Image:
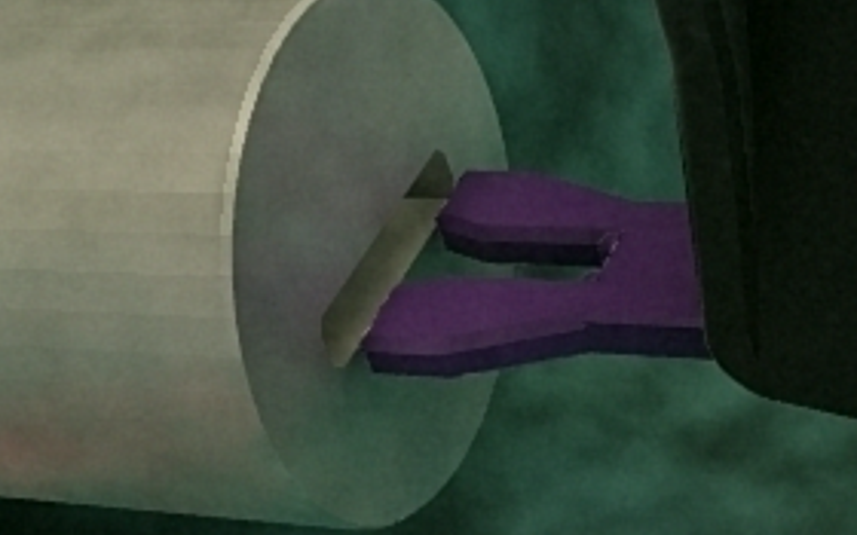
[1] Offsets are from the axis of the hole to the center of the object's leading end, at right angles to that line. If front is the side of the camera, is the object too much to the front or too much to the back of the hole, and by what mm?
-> Too much to the back, 3 mm.
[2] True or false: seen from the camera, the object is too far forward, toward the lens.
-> False
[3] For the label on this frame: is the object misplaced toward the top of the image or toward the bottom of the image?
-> Bottom
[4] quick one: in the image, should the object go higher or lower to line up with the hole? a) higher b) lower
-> a
